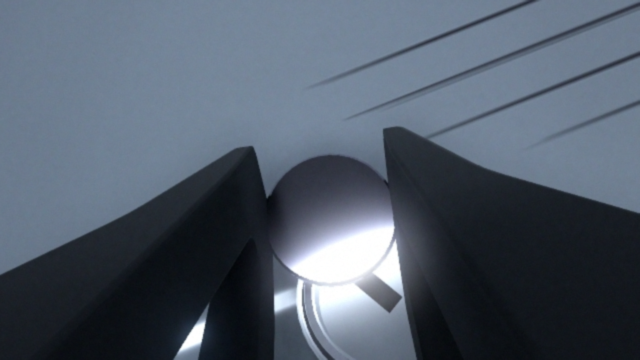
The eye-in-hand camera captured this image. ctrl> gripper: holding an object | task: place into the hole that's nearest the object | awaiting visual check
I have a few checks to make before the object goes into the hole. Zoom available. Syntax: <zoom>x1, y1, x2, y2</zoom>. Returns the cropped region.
<zoom>150, 0, 510, 360</zoom>
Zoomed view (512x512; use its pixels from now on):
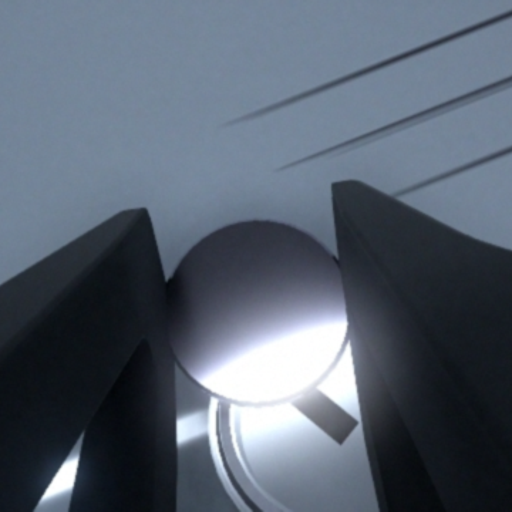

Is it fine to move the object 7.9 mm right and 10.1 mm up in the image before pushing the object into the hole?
No. That move goes the wrong way. Shift the object 7.9 mm right and 10.1 mm down in the image. Then push it straight in.

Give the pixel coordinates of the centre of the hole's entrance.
(335, 415)

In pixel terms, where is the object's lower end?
(258, 315)

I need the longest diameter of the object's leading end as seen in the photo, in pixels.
187 px

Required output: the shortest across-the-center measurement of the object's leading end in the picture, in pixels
181 px

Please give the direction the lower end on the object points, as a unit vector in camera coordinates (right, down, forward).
[0.11, 0.28, 0.95]

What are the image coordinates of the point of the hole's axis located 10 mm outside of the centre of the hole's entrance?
(334, 403)

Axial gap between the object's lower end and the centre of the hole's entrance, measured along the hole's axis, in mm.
Hard to tell when looking along the axis: probably 0 to 10 mm. A look from the side would help.

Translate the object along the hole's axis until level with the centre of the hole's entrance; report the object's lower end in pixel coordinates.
(262, 325)
